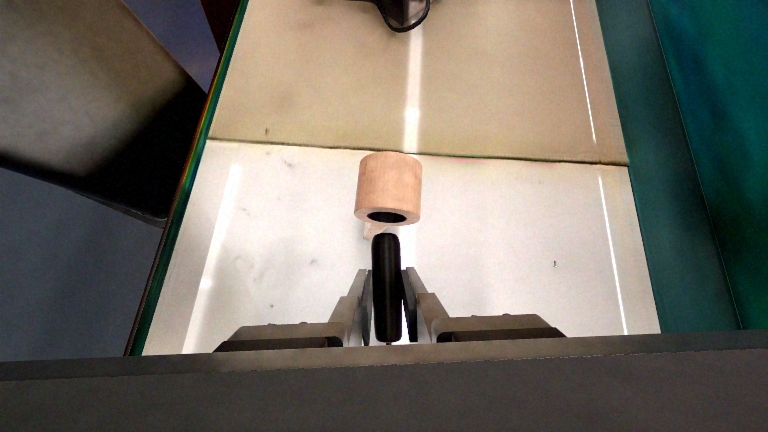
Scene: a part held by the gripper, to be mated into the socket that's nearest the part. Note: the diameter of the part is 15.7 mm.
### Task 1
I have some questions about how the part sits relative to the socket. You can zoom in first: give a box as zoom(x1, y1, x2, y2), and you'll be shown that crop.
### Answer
zoom(300, 170, 460, 330)
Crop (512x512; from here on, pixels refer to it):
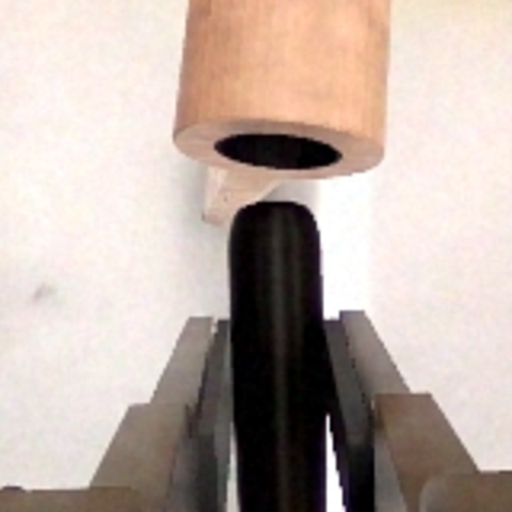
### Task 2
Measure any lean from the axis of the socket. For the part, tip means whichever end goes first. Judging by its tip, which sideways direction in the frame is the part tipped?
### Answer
Left
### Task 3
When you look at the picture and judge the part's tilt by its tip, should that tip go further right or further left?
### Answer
The tip should go further right.
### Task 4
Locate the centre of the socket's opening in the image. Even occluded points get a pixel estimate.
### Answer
(277, 152)
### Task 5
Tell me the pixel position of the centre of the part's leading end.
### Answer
(273, 205)
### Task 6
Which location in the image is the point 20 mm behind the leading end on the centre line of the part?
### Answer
(277, 325)
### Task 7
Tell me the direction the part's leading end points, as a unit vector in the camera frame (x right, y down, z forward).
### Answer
[-0.03, -0.96, 0.27]
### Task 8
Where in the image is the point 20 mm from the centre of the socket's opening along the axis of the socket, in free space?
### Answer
(268, 267)
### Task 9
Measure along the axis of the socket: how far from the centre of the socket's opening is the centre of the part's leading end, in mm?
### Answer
9 mm
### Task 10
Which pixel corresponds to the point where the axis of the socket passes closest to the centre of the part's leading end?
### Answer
(273, 205)
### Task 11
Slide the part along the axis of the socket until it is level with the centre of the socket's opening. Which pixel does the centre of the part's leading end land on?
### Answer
(277, 152)
